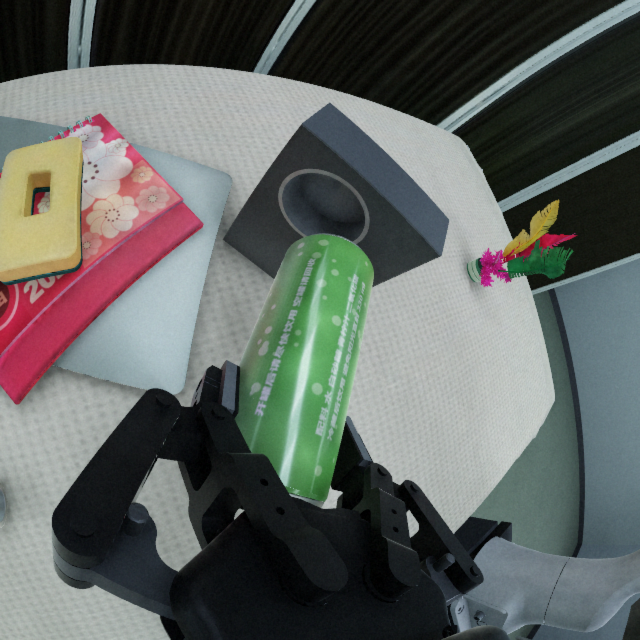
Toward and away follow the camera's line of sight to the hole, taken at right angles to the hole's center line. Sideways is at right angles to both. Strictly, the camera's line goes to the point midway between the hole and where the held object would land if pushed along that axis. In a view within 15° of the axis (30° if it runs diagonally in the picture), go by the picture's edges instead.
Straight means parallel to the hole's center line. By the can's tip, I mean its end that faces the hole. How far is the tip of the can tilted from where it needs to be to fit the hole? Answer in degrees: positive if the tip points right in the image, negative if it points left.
-8°
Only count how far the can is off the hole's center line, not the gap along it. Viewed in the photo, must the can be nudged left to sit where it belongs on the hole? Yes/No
Yes
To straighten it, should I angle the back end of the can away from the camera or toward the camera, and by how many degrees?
Away from the camera, 7 degrees
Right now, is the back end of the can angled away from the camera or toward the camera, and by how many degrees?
Toward the camera, 7 degrees
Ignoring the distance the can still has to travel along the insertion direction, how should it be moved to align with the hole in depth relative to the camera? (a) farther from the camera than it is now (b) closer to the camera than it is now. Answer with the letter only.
b
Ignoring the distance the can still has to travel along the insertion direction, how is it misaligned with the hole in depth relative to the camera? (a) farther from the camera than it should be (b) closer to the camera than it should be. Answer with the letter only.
a
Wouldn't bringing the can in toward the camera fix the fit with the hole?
Yes
